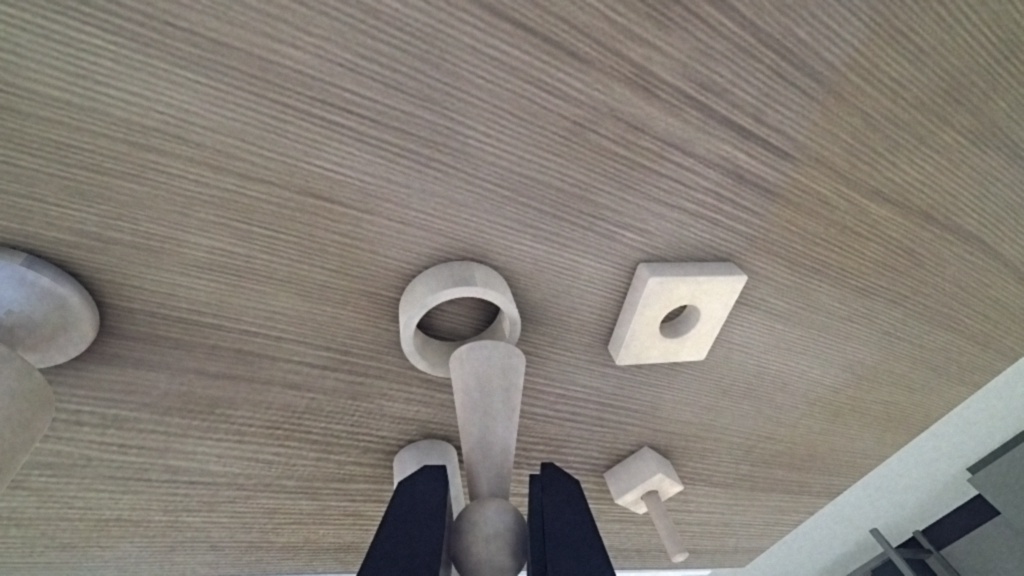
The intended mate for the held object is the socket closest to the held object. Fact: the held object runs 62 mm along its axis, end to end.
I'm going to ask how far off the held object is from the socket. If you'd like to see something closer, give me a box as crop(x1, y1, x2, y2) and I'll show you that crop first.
crop(250, 156, 670, 576)
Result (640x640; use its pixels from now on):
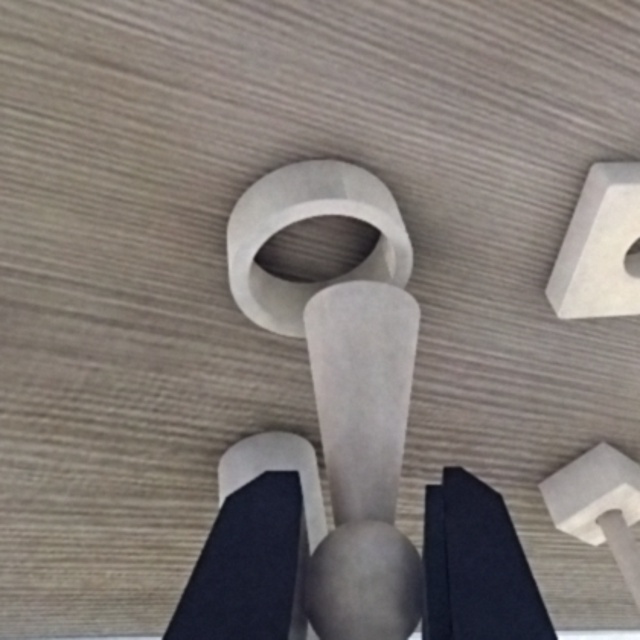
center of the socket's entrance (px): (324, 274)
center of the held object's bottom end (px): (362, 313)
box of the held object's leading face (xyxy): [303, 278, 420, 344]
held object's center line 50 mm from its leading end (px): (365, 572)
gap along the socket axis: 13.8 mm
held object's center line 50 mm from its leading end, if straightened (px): (421, 541)
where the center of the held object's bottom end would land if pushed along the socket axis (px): (350, 270)

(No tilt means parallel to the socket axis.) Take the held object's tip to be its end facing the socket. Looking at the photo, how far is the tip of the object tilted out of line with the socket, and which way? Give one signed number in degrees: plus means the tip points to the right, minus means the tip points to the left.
11°

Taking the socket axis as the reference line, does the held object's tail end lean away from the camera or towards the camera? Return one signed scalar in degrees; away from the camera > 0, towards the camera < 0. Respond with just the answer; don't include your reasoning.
9

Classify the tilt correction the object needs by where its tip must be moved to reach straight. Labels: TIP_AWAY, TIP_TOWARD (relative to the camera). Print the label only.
TIP_AWAY
